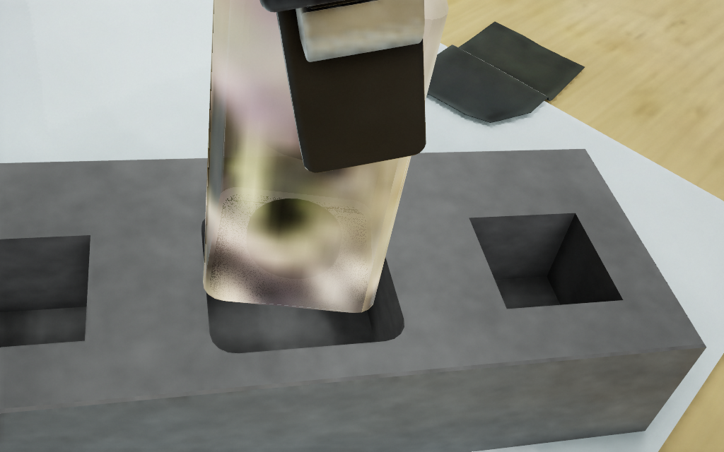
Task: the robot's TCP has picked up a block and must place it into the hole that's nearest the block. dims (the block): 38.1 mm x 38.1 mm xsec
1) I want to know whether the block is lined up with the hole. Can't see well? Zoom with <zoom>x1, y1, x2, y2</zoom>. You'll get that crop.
<zoom>130, 72, 510, 452</zoom>
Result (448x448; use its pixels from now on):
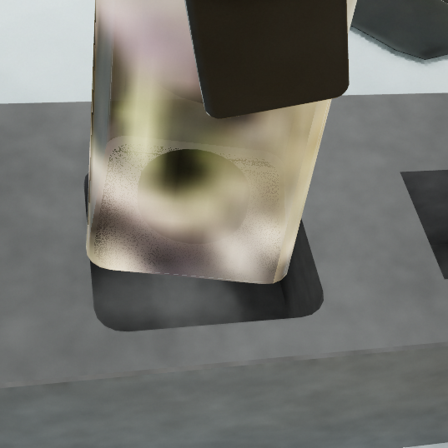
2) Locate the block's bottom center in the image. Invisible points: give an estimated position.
x=191, y=208
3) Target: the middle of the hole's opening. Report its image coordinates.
x=199, y=235
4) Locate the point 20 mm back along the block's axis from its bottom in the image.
x=202, y=132
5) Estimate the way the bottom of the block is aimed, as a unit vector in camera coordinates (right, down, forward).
[-0.16, 0.73, 0.67]
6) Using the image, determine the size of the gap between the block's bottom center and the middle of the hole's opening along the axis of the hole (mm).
2.5 mm
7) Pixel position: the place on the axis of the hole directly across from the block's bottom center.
x=200, y=227
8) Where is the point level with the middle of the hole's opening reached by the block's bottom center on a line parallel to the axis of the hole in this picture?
x=190, y=216
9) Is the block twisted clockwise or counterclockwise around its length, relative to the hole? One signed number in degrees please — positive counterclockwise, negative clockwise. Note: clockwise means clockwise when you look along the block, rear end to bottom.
-11
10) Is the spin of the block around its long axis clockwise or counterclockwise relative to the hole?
Clockwise
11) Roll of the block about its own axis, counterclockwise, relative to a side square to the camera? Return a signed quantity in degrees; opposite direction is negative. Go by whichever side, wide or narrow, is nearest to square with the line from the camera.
3
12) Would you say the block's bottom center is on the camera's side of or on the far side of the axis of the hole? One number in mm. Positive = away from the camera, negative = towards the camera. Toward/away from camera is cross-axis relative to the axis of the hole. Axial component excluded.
4.9
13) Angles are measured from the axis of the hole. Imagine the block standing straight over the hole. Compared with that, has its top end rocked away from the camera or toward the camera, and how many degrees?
Away from the camera, 2 degrees.
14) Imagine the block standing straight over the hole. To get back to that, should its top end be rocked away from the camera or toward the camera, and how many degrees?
Toward the camera, 2 degrees.
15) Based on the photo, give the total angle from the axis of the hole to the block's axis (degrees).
2°
